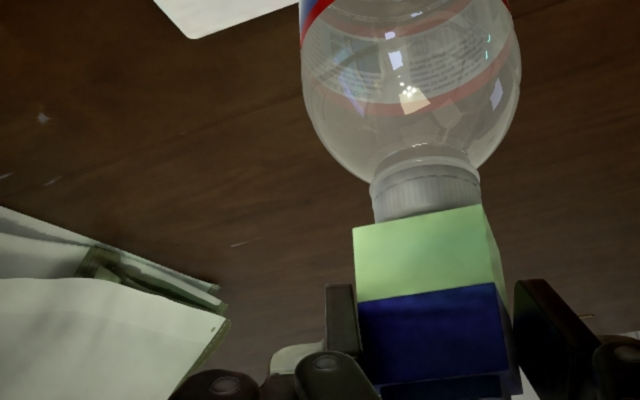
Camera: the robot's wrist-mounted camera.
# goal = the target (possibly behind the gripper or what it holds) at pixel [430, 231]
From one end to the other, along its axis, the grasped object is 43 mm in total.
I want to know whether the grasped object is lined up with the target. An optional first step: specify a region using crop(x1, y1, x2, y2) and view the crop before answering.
crop(300, 130, 570, 400)
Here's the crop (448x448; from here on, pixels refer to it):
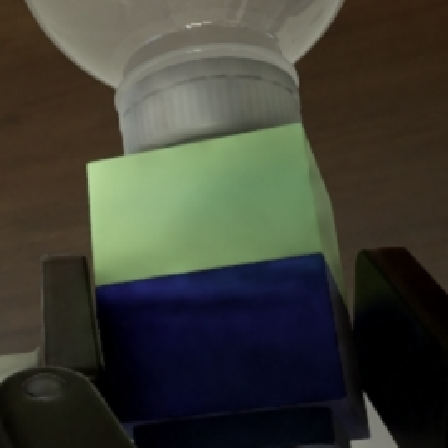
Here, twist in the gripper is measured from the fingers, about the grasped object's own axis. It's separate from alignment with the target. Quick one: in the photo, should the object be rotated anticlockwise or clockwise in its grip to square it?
It should be rotated clockwise in its grip.
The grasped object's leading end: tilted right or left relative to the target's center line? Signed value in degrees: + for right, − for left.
1
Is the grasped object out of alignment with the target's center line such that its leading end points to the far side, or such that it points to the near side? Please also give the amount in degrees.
near side, 1°
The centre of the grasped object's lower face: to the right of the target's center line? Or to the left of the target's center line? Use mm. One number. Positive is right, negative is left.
-0.6
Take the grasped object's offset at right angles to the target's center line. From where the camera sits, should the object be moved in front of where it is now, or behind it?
in front
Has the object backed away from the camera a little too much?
Yes
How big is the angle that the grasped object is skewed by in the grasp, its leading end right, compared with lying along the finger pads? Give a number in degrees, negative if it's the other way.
0
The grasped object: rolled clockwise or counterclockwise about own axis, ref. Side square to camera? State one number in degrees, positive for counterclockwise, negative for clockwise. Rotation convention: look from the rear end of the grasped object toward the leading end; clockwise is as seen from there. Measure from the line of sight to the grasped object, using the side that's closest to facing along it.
10
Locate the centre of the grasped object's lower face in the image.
(214, 181)
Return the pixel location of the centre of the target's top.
(216, 168)
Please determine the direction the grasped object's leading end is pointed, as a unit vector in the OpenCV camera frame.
[-0.04, -0.89, 0.45]
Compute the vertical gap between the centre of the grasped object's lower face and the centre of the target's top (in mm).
1.2 mm
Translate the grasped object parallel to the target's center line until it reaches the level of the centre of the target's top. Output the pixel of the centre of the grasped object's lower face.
(213, 174)
